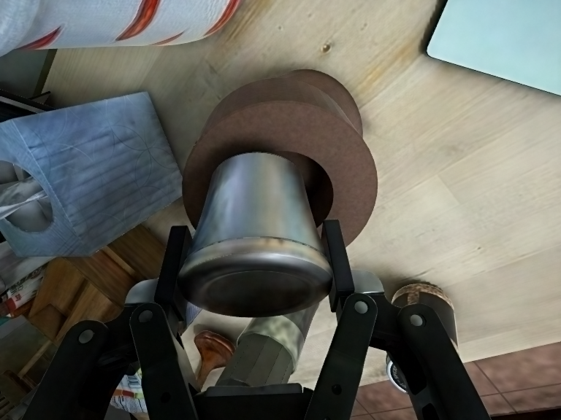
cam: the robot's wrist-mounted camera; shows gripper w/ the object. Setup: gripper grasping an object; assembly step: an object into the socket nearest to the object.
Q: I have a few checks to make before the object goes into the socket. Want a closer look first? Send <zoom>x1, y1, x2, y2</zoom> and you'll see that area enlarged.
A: <zoom>110, 60, 410, 360</zoom>
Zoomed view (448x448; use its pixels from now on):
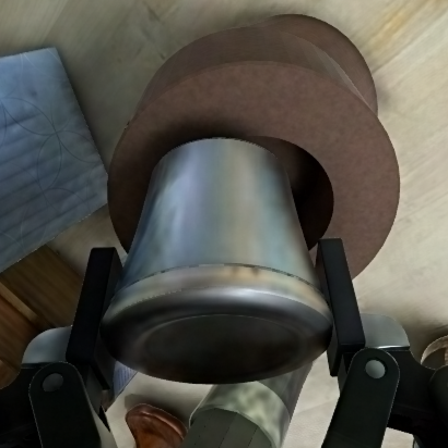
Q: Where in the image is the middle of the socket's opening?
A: (255, 209)
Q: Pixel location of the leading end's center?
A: (220, 186)
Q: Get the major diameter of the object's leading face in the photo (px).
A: 139 px
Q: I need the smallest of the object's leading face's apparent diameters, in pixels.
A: 90 px
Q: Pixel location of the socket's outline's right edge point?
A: (333, 207)
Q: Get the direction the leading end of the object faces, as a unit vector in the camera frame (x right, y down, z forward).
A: [-0.04, -0.80, 0.60]
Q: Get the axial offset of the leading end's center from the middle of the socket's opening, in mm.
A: 12.2 mm
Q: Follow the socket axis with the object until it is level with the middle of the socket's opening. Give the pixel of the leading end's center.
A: (221, 171)
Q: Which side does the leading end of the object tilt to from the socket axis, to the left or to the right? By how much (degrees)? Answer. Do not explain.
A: 0°
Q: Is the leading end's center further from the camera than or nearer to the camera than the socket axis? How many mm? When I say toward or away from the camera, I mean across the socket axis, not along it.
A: Nearer, 16.7 mm
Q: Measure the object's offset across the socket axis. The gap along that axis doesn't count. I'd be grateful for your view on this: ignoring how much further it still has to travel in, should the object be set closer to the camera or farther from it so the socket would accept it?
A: farther
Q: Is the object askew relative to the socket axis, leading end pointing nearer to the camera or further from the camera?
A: Nearer
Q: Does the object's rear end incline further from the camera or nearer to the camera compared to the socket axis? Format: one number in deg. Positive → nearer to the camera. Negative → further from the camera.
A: -21
